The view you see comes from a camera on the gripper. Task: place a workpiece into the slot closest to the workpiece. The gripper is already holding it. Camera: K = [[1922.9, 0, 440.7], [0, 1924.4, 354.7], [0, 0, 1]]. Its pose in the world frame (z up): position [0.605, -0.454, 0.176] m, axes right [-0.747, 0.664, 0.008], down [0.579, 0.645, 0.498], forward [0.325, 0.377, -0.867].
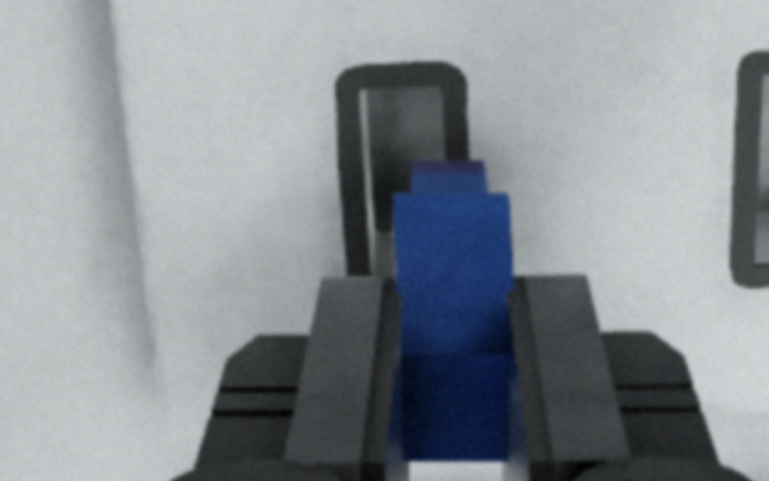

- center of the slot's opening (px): [405, 187]
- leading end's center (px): [447, 250]
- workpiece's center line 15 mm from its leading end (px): [452, 332]
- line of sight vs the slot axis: 25°
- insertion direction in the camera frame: [-0.01, -0.50, 0.87]
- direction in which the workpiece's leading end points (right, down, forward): [-0.02, -0.50, 0.87]
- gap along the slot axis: 5.5 mm
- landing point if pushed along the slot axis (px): [446, 224]
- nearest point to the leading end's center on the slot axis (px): [405, 213]
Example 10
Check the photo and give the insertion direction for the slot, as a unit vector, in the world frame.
[0.00, 0.00, -1.00]
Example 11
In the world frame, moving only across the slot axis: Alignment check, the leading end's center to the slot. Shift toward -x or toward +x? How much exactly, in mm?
+x, 0.3 mm
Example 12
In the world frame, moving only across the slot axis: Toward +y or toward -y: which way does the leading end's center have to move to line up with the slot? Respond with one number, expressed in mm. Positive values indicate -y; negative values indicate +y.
5.3
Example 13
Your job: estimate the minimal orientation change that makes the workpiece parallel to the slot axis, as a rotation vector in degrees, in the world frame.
[1, 1, 0]
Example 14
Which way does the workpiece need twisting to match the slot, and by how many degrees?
Counterclockwise, 2°
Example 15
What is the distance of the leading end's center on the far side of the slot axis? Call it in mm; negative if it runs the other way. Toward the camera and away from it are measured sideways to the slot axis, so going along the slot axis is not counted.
3.7
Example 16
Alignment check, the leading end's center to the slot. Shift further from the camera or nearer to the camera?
nearer
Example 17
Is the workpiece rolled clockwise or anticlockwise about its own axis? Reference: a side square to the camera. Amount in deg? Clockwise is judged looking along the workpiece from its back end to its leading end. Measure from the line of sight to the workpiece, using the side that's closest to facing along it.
clockwise, 3°
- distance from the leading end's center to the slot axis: 5.3 mm
